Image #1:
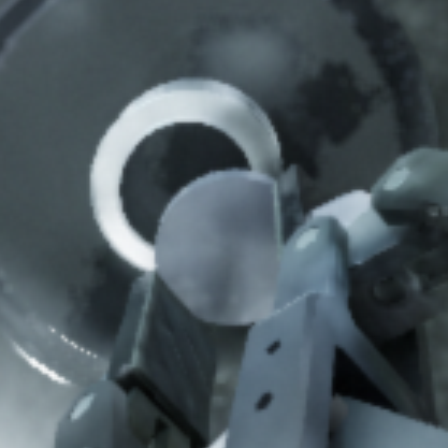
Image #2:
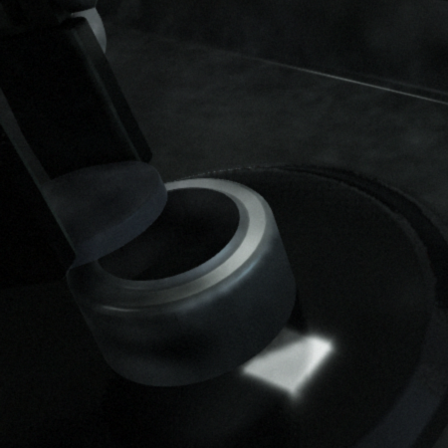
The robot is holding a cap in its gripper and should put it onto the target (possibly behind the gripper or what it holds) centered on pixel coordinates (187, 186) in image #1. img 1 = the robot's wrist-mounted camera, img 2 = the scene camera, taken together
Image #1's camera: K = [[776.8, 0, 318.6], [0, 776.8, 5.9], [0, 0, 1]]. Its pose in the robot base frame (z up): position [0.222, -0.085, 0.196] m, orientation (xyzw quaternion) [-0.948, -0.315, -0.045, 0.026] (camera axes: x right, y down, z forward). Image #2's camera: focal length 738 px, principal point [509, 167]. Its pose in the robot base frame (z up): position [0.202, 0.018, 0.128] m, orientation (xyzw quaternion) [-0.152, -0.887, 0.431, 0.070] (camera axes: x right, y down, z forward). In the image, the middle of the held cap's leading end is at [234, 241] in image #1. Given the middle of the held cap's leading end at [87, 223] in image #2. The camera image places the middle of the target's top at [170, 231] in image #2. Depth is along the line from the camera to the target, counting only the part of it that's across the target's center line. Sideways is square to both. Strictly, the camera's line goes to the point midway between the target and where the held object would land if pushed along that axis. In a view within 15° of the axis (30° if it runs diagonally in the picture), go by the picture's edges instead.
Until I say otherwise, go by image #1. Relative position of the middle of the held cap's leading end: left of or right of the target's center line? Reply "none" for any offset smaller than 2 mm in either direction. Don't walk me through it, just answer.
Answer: right
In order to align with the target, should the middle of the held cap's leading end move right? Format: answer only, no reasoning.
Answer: no
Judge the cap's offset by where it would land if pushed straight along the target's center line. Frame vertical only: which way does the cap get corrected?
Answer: Toward the top
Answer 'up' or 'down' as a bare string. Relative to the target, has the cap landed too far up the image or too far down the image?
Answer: down
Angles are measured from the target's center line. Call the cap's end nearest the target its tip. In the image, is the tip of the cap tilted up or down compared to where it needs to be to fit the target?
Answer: up
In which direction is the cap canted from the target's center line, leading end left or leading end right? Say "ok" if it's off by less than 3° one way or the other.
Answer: ok
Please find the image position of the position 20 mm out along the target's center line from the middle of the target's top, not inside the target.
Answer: [180, 207]
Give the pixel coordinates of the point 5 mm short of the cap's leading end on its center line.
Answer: [234, 251]
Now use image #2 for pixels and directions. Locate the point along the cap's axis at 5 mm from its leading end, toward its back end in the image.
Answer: [77, 205]
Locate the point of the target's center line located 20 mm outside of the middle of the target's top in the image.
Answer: [142, 161]
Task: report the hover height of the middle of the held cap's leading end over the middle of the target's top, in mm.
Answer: 5
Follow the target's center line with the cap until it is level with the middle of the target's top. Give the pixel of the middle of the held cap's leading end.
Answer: [95, 240]
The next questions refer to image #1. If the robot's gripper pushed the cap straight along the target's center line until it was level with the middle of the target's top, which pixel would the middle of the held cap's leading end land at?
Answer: [234, 235]
